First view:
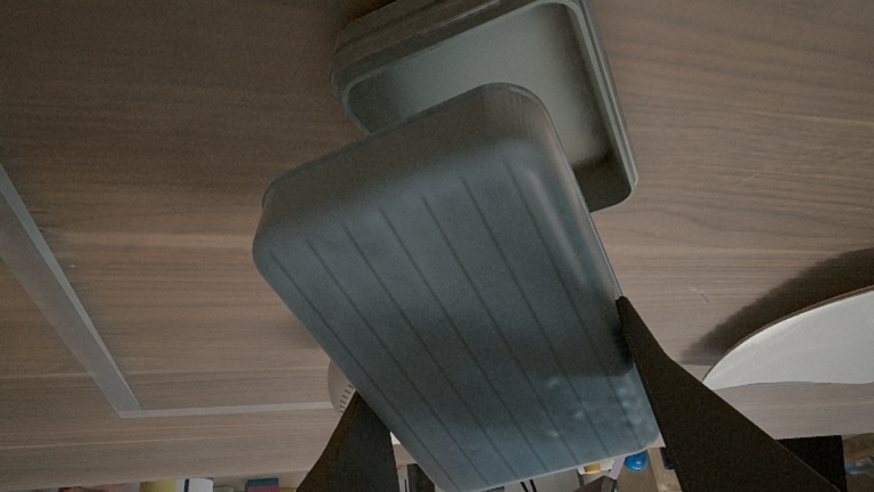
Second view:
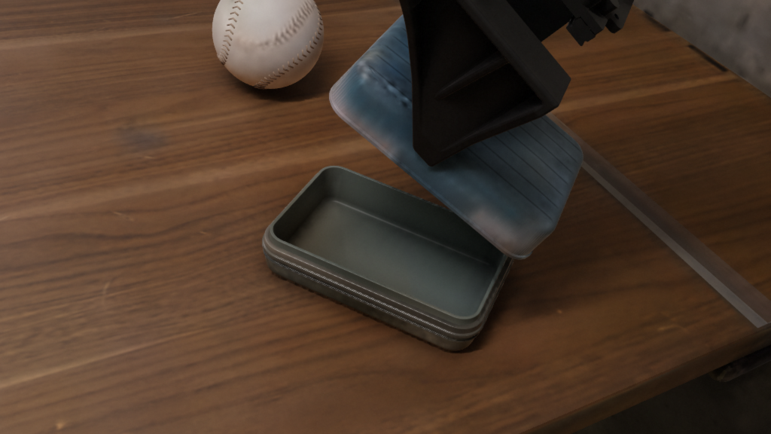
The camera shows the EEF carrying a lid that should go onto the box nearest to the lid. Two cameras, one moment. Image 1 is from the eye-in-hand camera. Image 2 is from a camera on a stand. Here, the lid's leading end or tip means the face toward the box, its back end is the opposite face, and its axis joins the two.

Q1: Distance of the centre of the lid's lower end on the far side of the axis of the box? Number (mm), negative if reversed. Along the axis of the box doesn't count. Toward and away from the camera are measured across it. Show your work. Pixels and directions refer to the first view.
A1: The first view: leading end at [476, 300], box at [508, 154]
The second view: leading end at [452, 141], box at [394, 235]
Let g be the gap along the axis, d the offset away from the first view's camera, and s the offset to the right in the first view
s ≈ -18.5 mm
In the first view it looks 38.8 mm out along the axis: 0.8 g + 0.6 d + 0.03 s = 38.8
In the second view it looks 17.9 mm across the axis (right is positive): -0.87 d - 0.49 s = 17.9
Solving: g = 56.8 mm, d = -10.2 mm
Answer: -10.2
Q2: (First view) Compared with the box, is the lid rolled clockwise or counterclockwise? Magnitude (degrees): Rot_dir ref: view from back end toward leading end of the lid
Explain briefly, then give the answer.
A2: Across its leading end, its midline runs from [359, 339] to [607, 256]
Matched to the box, that would run from [358, 338] to [608, 257]
So it's rolled about 1° counterclockwise
Answer: 1° counterclockwise
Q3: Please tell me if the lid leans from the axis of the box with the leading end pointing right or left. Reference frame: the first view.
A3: right
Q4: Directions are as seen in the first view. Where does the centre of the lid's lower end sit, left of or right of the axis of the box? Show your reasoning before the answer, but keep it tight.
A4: Leading end at [476, 300], box at [508, 154]
Gap along the axis ≈ 56.9 mm
Pushed straight on, it lands at [451, 146]
Its miss has a component of 54.6 px left
Scale that way ≈ 2.96 px/mm
Offset = 54.6 / 2.96 = 18.4 mm
Answer: left
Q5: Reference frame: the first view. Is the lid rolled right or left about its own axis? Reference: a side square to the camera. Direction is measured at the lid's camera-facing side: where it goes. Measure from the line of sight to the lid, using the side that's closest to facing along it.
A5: left
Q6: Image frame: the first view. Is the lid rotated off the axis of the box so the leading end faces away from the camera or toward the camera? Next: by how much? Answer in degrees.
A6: 24° away
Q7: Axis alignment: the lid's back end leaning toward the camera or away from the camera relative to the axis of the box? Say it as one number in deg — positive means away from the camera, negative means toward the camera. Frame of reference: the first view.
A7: -24
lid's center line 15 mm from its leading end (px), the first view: [477, 337]
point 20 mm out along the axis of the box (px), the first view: [518, 202]
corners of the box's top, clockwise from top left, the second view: [328, 160], [517, 235], [474, 326], [261, 234]
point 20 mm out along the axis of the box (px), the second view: [400, 205]
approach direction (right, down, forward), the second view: [-0.15, 0.75, 0.65]
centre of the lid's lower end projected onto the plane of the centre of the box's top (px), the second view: [430, 228]
